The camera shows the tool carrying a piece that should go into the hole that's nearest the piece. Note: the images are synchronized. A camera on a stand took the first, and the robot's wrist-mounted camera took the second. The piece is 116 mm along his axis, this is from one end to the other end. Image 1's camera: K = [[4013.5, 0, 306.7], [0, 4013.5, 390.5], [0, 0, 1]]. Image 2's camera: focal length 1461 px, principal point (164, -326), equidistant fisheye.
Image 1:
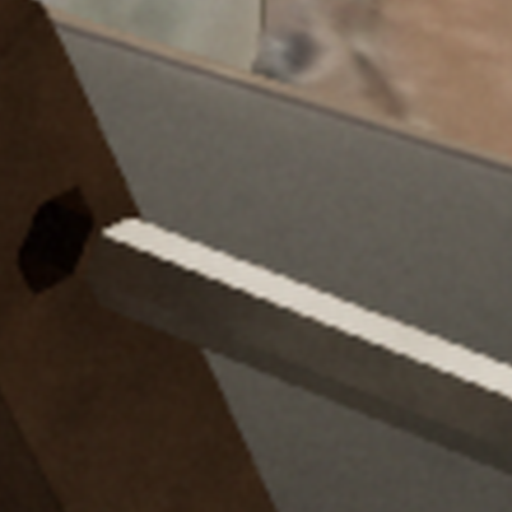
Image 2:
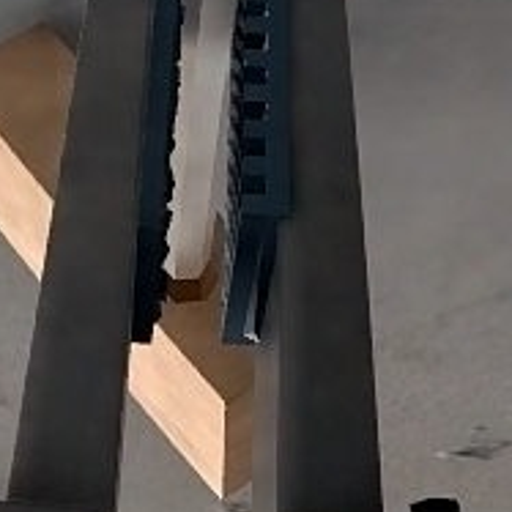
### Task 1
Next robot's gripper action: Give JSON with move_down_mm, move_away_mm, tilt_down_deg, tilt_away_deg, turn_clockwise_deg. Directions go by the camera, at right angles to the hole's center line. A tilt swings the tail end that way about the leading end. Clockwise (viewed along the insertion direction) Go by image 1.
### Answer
{"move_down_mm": 0.5, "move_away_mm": -0.3, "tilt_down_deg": 2, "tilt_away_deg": 5, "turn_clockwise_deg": 0}
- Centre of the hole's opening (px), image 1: (56, 240)
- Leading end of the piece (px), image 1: (116, 261)
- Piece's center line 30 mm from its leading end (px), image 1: (416, 385)
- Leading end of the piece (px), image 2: (184, 259)
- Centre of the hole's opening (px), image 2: (188, 278)
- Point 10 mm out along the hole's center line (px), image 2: (187, 241)
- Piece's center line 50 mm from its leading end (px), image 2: (203, 55)
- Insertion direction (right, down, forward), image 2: [0.02, 0.82, 0.57]
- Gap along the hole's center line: 5.7 mm
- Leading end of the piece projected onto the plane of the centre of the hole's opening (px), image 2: (184, 280)
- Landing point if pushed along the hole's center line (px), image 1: (60, 235)
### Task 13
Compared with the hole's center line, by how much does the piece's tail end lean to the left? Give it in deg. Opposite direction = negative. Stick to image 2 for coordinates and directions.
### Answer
-3
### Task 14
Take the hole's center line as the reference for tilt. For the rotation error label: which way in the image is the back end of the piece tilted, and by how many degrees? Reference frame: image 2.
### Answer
Right, 3°
